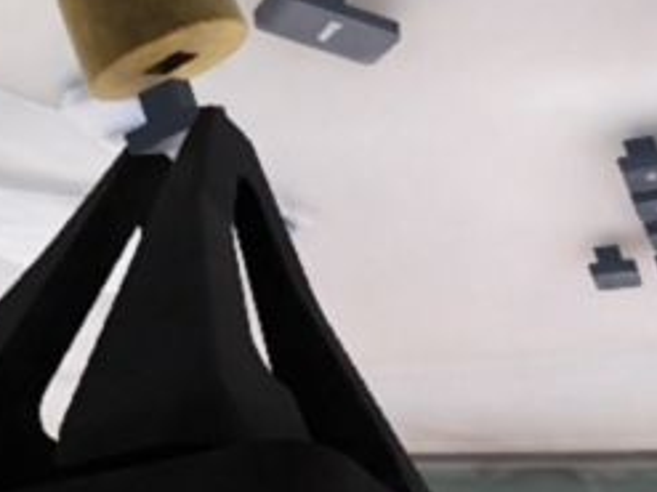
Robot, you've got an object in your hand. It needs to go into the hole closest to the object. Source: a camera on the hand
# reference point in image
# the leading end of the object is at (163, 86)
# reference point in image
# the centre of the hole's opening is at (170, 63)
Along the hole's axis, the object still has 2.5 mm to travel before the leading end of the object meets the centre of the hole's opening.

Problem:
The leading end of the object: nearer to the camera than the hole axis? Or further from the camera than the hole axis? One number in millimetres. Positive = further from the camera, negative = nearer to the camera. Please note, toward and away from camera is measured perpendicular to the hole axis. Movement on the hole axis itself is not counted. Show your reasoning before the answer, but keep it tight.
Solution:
Leading end at (163, 86), hole at (170, 63)
Gap along the axis ≈ 2.5 mm
Pushed straight in, it lands at (158, 75)
Its miss has a component of 5.9 px further from the camera
Scale that way ≈ 1.39 px/mm
Offset = 5.9 / 1.39 = 4.2 mm
So: 4.2

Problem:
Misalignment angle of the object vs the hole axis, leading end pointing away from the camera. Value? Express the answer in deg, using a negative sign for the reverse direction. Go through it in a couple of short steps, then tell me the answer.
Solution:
If it were straight, the object would be seen about 75° from end-on
It's seen about 78° from end-on
Its rear end leans 78 - 75 = 3° further from the camera, so its leading end points nearer to the camera
So: -3

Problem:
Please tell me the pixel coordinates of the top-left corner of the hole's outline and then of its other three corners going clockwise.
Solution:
(139, 73), (177, 50), (200, 54), (164, 76)

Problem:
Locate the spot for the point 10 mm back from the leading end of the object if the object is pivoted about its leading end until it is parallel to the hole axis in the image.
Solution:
(181, 132)
